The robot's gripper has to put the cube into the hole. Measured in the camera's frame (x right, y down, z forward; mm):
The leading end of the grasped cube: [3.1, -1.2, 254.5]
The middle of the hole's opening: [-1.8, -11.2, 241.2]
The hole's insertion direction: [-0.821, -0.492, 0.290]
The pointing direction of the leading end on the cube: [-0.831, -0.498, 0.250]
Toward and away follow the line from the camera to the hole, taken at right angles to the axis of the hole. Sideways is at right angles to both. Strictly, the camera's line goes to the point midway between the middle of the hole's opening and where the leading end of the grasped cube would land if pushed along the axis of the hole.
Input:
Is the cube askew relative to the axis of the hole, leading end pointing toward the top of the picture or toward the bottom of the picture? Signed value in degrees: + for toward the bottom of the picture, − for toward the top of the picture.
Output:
0.0
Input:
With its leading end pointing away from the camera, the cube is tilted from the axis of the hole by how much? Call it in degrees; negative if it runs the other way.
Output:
-2.4
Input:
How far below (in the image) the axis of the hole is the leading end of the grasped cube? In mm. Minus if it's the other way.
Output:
6.5
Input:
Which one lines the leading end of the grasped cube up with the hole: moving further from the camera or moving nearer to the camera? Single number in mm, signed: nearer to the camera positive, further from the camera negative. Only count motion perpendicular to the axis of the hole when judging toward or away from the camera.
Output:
15.3
